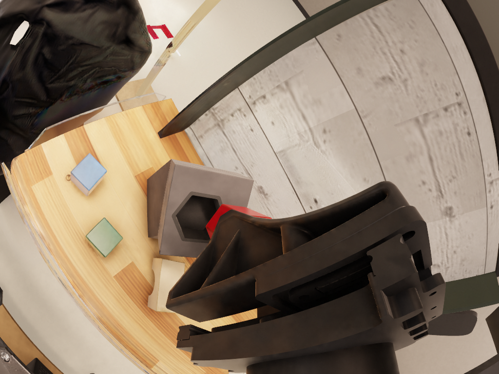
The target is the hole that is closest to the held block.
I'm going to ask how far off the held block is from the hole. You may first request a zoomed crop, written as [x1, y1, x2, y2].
[120, 130, 270, 280]
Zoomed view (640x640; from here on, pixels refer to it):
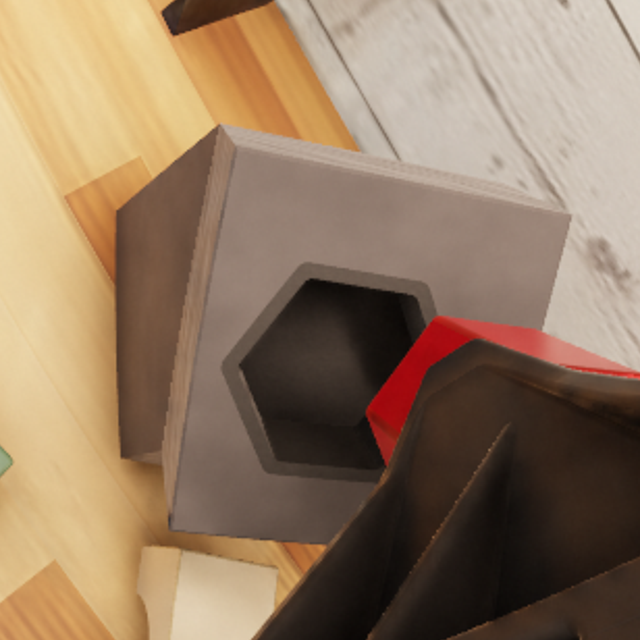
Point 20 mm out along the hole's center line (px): [366, 415]
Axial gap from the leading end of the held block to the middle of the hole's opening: 25 mm
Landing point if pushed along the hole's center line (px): [431, 371]
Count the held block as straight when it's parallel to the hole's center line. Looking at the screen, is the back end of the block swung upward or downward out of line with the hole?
upward
